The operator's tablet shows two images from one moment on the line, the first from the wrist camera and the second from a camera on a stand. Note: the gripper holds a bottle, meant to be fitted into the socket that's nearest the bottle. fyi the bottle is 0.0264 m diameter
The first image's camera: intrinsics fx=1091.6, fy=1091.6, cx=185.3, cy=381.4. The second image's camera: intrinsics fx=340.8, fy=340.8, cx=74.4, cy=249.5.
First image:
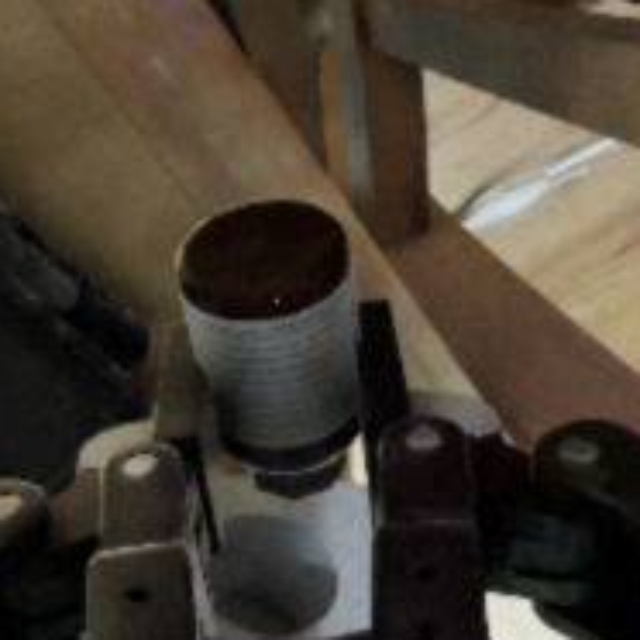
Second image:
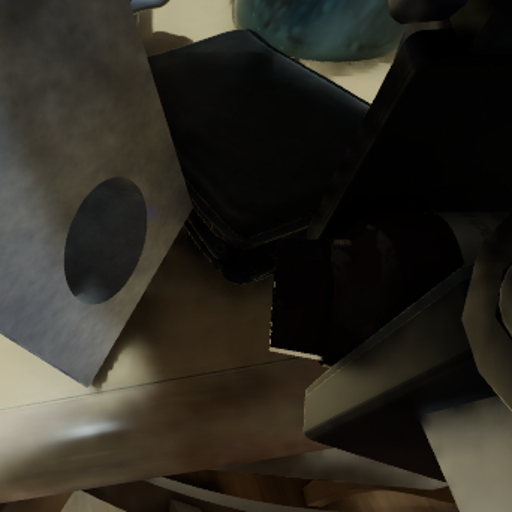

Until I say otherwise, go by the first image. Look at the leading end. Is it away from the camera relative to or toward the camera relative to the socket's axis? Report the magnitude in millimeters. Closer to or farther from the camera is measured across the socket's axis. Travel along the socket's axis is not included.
0 mm
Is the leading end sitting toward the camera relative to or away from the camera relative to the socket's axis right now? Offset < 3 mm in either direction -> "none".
none
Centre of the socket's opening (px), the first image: (265, 572)
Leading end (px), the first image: (296, 461)
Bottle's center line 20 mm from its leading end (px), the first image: (282, 378)
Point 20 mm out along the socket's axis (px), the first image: (284, 508)
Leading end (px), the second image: (272, 295)
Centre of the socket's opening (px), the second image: (110, 243)
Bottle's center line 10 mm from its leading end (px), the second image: (351, 303)
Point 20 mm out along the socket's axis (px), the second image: (196, 270)
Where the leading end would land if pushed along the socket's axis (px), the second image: (111, 244)
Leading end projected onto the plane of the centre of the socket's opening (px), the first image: (265, 570)
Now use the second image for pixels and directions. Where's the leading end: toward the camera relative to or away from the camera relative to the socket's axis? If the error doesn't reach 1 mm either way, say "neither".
neither
